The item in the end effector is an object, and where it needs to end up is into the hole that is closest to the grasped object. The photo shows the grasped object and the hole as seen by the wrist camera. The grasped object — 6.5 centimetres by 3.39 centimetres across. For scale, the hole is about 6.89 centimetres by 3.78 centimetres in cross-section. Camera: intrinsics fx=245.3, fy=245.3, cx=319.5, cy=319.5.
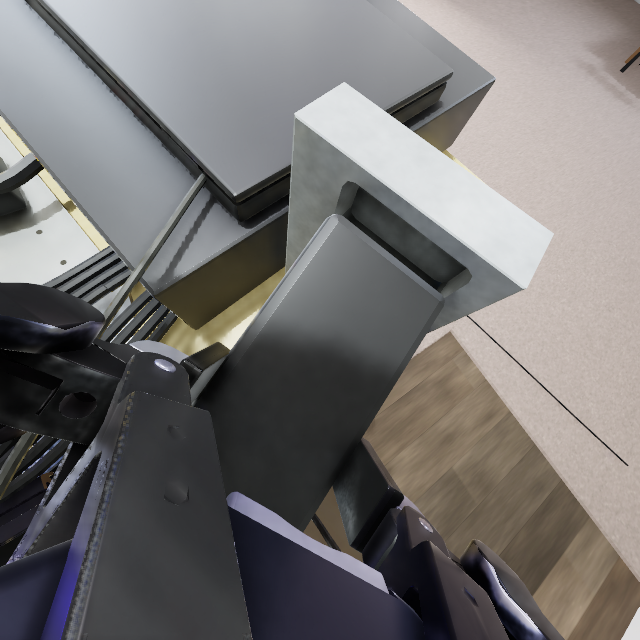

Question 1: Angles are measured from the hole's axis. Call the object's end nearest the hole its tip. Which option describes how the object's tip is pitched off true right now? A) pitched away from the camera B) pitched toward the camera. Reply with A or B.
B

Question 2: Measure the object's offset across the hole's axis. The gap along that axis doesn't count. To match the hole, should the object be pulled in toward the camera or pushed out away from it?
Pulled in

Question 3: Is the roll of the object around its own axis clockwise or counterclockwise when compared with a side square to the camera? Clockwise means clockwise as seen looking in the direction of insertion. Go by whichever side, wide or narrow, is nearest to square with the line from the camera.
clockwise

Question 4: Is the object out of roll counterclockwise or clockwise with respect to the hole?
clockwise

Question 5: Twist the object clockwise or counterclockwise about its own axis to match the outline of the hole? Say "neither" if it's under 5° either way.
counterclockwise
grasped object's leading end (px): (380, 262)
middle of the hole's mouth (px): (390, 251)
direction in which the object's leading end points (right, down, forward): [0.56, -0.82, 0.11]
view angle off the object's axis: 65°
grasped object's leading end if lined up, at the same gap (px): (383, 259)
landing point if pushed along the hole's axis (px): (387, 254)
